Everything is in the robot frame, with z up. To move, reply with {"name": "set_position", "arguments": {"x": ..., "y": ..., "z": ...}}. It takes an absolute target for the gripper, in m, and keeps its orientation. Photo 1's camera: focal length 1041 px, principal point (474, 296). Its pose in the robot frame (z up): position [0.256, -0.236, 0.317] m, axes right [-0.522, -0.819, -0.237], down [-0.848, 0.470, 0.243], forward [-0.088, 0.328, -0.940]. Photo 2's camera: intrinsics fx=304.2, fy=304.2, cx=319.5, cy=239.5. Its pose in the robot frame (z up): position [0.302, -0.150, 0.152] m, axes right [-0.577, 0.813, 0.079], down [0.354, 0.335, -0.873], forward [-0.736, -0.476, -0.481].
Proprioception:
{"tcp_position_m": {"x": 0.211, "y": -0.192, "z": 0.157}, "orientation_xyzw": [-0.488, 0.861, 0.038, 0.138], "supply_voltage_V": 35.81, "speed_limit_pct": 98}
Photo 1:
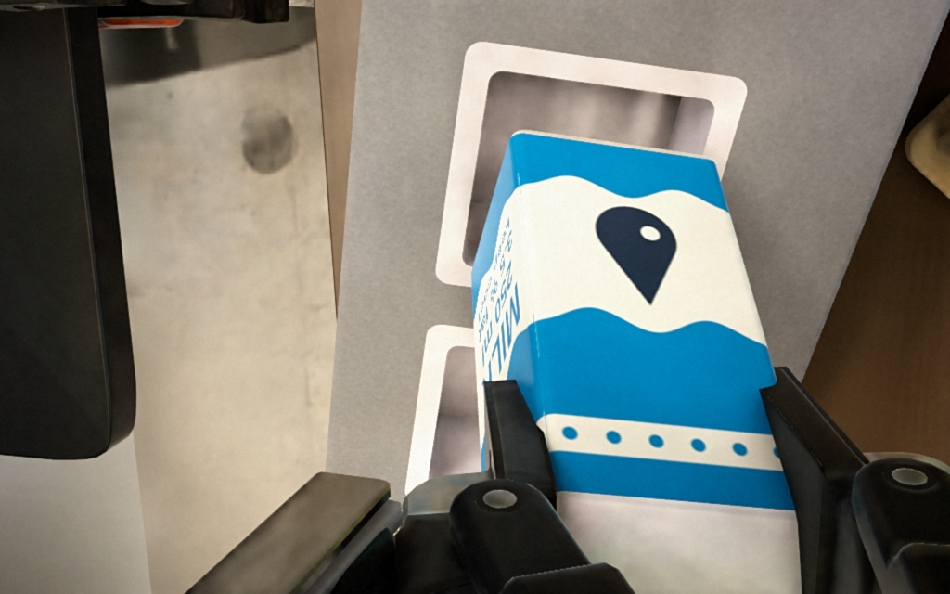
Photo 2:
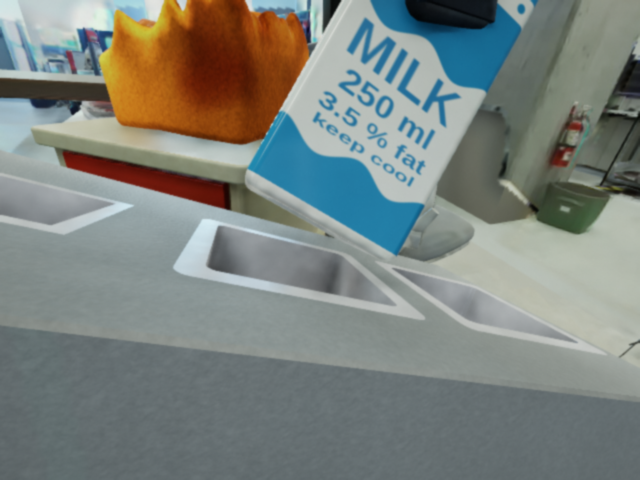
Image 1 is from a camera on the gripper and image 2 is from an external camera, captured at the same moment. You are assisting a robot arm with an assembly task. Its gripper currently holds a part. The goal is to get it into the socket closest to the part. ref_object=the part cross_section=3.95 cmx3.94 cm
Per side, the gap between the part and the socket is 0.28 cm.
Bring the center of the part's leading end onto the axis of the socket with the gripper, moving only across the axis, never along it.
{"name": "set_position", "arguments": {"x": 0.211, "y": -0.192, "z": 0.157}}
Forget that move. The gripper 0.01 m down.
{"name": "set_position", "arguments": {"x": 0.211, "y": -0.192, "z": 0.147}}
